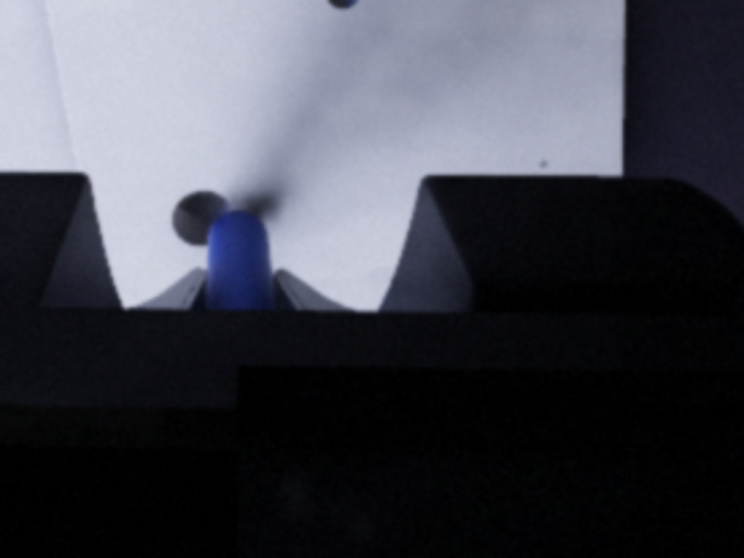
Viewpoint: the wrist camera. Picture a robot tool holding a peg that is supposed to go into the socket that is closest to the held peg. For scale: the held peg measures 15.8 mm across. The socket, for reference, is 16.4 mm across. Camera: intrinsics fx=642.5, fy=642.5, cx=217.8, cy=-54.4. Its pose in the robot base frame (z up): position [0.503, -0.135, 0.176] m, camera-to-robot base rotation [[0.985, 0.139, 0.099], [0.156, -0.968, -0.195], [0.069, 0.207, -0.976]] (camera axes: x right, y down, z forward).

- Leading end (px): [238, 238]
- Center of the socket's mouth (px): [203, 219]
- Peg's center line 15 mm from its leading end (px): [239, 269]
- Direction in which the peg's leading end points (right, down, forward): [0.02, -0.05, 1.00]
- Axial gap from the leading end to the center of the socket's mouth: 0.0064 m
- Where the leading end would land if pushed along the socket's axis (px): [236, 223]
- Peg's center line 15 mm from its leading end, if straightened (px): [244, 279]
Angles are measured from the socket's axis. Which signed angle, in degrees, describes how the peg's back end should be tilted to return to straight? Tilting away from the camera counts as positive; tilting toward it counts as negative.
+9.7°
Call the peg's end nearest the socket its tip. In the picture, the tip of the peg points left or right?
right
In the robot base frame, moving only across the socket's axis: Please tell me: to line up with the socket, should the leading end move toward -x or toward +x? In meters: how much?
0.0092 m -x
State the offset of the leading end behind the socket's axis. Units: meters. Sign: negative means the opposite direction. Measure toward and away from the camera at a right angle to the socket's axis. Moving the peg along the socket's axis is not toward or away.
0.0026
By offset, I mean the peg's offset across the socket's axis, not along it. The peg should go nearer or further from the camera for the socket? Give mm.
Nearer, 2.6 mm.
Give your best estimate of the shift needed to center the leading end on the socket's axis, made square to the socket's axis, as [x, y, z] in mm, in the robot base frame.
[-9.2, 0.3, 0.0]
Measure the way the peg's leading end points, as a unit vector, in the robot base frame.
[0.11, -0.14, -0.98]
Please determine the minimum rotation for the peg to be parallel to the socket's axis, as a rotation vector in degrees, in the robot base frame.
[8, 6, 0]
